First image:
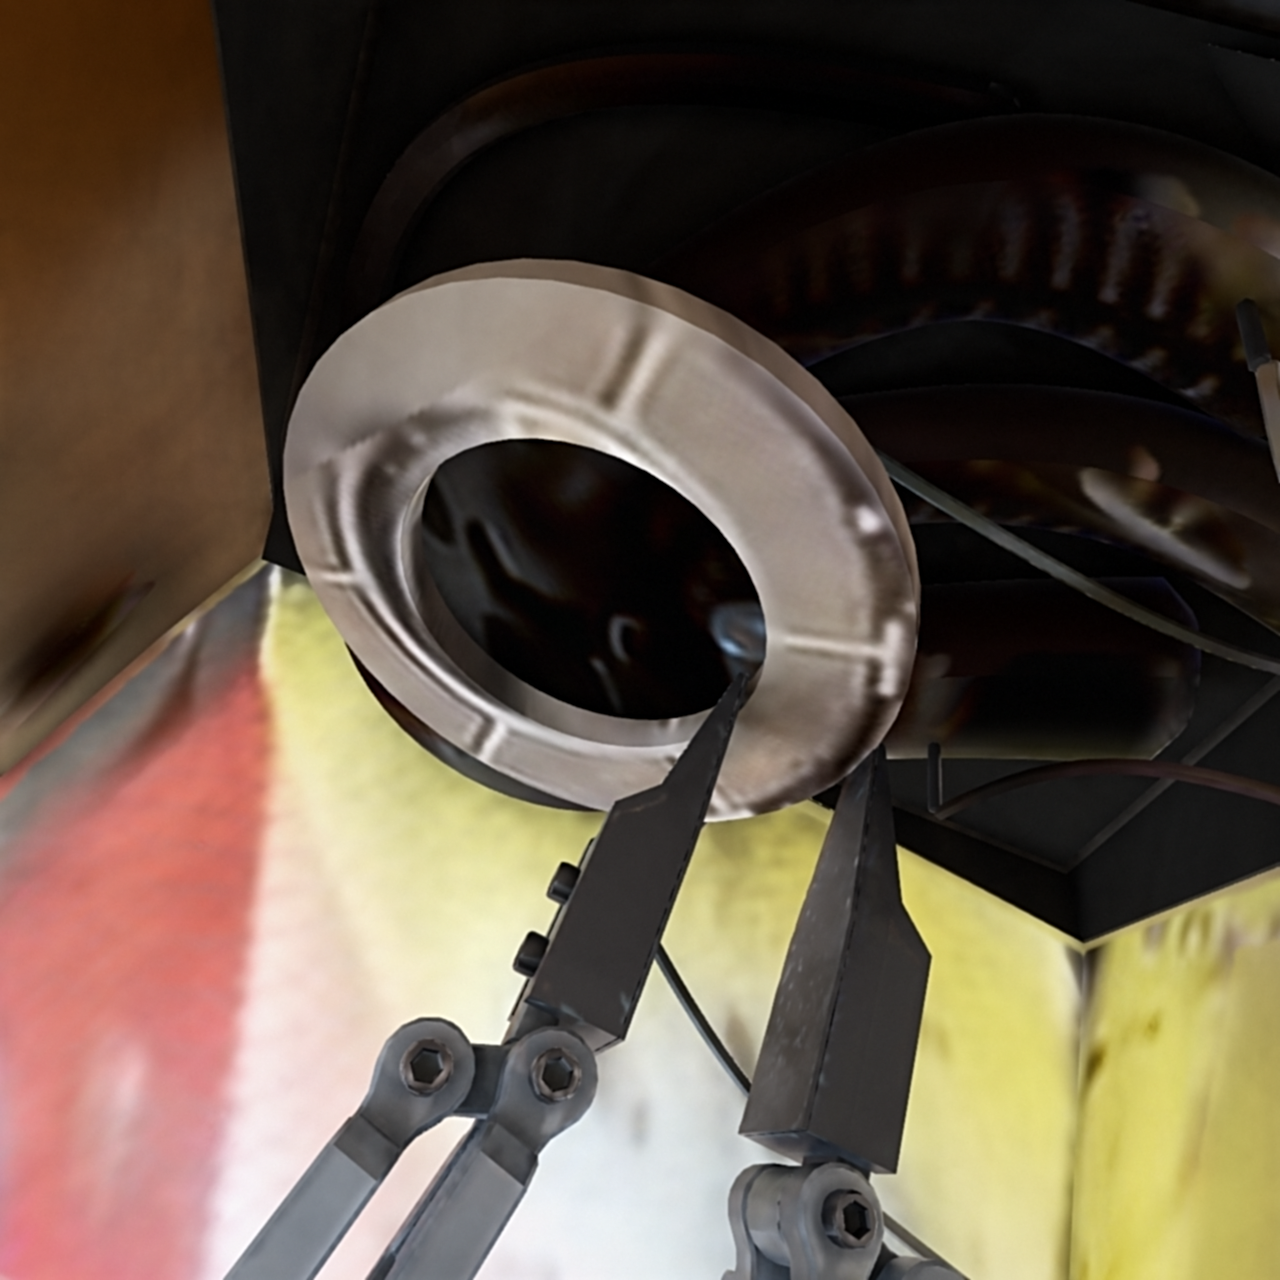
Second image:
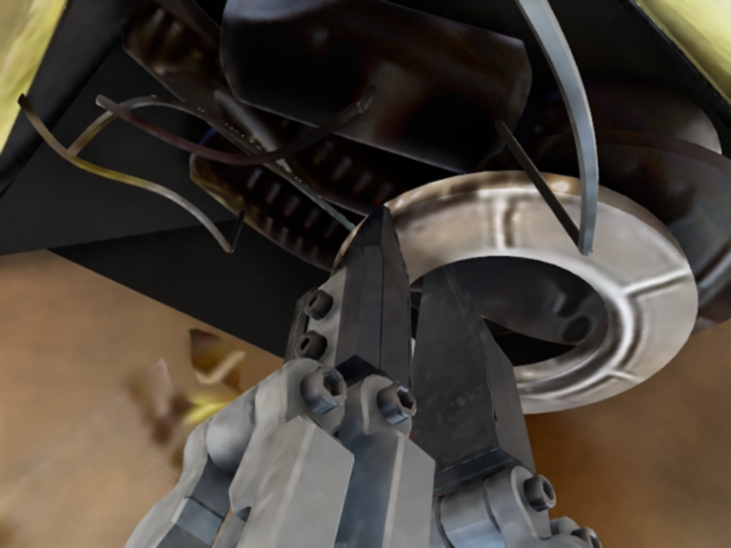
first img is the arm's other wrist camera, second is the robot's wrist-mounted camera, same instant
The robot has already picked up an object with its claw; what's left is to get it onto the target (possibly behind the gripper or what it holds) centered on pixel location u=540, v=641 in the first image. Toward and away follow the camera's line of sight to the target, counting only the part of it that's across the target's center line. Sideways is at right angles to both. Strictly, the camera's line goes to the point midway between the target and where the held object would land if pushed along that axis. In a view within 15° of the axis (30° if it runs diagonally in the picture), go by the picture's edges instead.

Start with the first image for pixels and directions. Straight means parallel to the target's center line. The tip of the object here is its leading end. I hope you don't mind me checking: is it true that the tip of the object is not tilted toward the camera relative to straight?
No
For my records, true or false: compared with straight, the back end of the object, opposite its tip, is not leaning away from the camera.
False
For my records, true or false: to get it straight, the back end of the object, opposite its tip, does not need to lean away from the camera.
True
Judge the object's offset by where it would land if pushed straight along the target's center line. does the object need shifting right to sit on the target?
no
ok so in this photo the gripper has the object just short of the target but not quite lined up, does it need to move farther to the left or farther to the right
farther to the left
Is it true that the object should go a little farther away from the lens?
Yes
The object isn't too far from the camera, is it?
No, it isn't.
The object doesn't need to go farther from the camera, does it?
Yes, it does.
